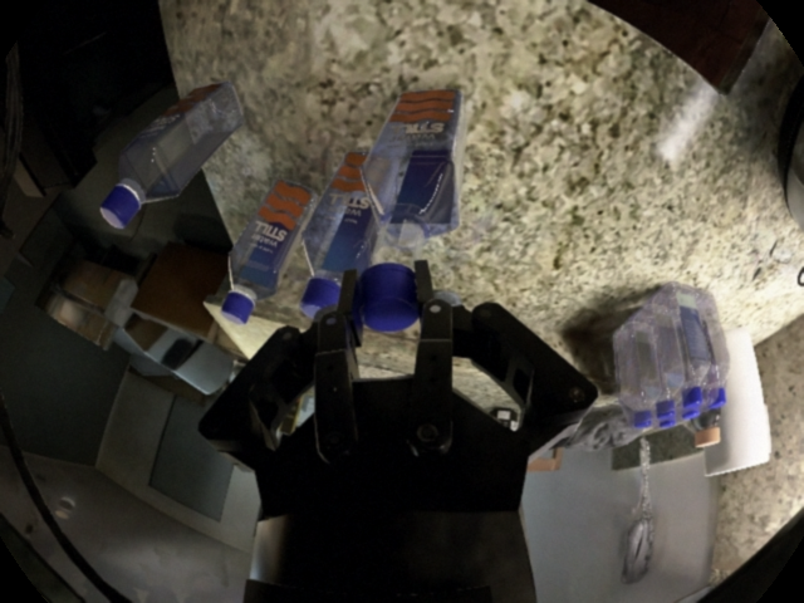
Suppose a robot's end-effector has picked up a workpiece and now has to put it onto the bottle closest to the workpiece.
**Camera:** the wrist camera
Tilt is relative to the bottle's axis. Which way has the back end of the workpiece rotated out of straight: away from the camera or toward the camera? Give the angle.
Toward the camera, 7°

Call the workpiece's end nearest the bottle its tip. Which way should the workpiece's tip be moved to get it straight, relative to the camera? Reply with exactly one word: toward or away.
toward

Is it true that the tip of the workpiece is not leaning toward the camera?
Yes

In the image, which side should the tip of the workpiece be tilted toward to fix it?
Right

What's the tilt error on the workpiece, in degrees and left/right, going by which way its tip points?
13° left

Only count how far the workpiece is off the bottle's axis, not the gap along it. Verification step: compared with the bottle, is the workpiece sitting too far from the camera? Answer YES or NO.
YES

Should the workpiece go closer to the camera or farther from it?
Closer

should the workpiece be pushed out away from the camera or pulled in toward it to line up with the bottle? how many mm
pulled in toward the camera, 4.4 mm
